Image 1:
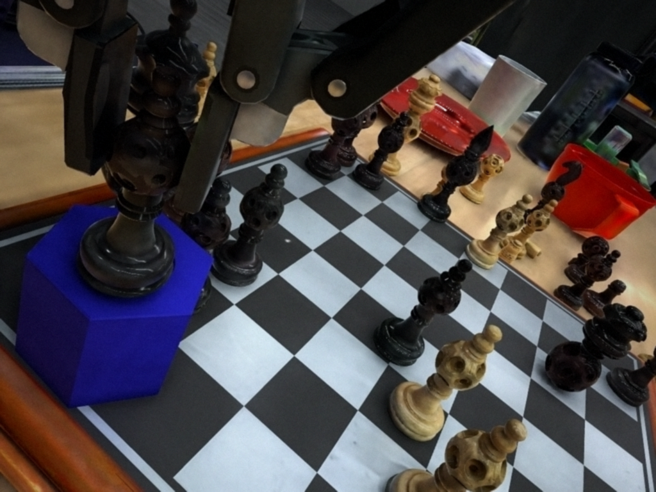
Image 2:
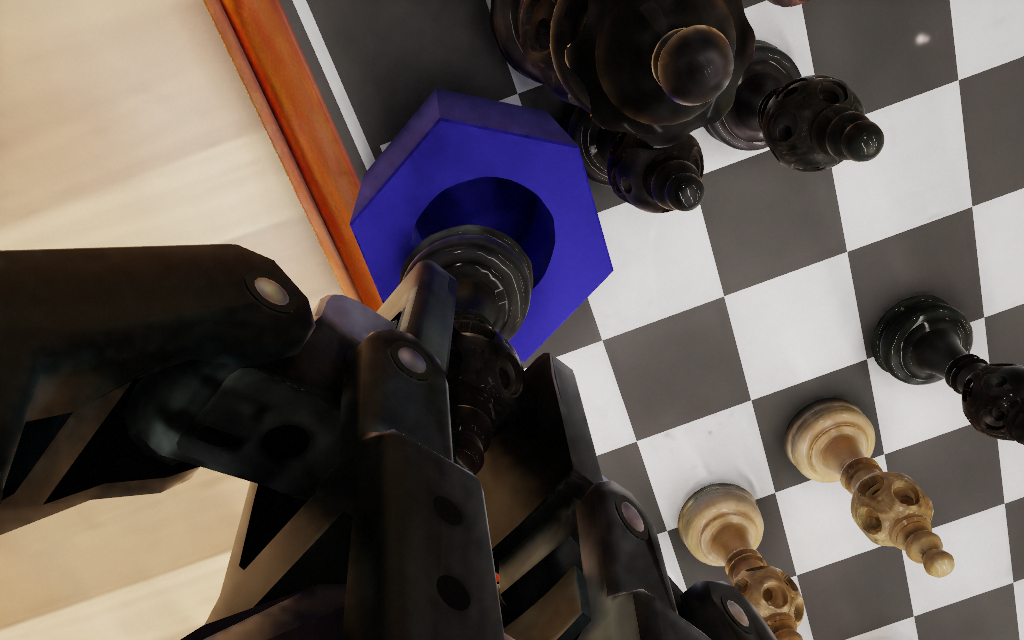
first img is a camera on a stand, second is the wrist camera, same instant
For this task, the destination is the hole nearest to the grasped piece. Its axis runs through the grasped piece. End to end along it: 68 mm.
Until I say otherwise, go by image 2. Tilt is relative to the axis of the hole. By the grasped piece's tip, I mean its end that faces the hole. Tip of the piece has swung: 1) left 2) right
2
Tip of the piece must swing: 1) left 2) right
1
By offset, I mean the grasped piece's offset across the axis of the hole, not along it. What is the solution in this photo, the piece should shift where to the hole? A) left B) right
B
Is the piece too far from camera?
Yes
